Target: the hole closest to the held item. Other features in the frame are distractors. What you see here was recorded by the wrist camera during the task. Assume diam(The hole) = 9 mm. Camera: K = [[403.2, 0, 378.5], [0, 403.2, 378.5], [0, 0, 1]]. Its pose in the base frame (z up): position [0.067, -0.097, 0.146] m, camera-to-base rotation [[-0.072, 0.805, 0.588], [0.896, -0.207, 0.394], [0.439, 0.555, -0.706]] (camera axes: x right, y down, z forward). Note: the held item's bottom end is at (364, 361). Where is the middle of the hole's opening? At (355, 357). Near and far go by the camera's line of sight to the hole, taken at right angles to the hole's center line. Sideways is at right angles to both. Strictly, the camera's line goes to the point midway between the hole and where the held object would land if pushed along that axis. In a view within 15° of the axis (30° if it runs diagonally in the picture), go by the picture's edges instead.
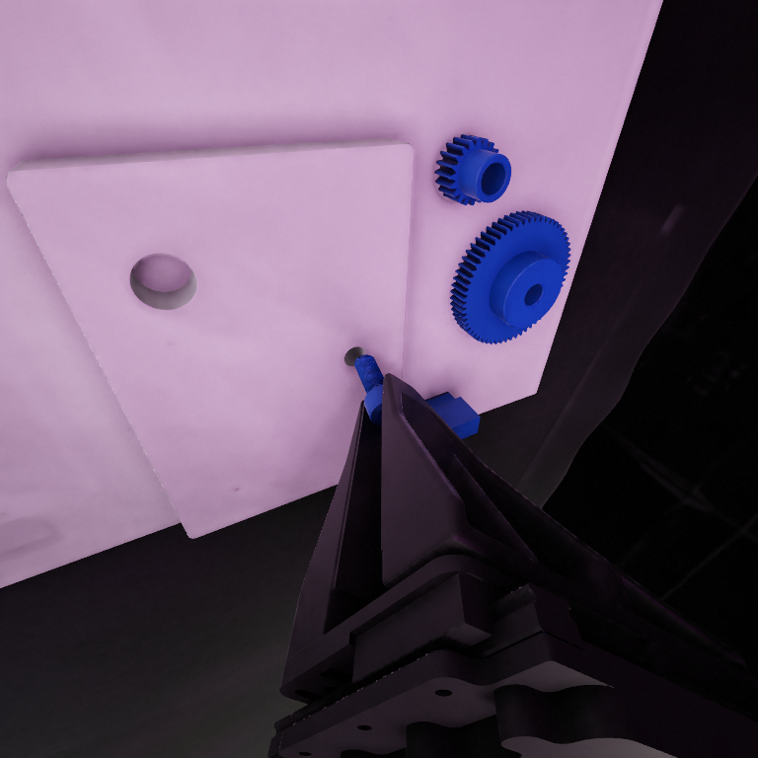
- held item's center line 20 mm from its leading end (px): (380, 396)
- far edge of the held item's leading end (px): (369, 368)
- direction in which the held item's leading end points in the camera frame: [-0.32, -0.65, 0.69]
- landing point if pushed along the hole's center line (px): (356, 352)
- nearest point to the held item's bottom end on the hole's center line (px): (362, 366)
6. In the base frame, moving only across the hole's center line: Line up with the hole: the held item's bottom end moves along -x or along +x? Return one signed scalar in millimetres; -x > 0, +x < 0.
-2.0
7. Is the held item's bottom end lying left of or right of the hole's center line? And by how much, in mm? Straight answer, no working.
right, 1.7 mm
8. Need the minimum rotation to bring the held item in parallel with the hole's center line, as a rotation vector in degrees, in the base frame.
[-7, -6, 0]
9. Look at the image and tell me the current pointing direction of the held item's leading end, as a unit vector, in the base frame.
[-0.10, 0.12, -0.99]
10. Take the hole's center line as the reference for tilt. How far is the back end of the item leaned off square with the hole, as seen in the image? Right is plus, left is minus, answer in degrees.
-9°
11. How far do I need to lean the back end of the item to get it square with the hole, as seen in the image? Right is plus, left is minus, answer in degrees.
9°
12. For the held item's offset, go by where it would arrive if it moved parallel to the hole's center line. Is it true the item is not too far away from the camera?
Yes
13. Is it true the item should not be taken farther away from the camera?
No
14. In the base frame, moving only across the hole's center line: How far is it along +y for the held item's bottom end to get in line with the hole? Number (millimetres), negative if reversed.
-0.7
